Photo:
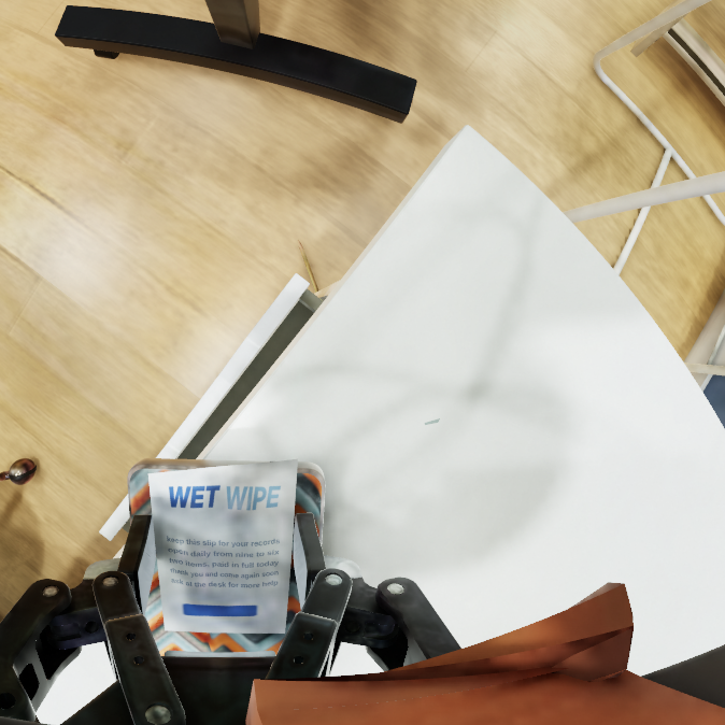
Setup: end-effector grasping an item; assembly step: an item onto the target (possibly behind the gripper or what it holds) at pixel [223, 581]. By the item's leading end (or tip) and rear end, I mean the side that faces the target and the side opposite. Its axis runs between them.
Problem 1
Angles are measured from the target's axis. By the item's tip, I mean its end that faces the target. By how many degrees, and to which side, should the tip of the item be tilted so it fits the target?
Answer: 6° to the right

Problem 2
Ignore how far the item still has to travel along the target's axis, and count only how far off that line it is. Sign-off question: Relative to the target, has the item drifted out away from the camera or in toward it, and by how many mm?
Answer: In toward the camera, 16.7 mm

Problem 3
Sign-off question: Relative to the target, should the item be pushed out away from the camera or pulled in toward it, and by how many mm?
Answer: Out away from the camera, 16.7 mm

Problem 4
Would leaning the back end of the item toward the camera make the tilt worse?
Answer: No

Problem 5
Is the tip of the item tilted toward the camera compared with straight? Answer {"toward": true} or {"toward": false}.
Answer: {"toward": true}
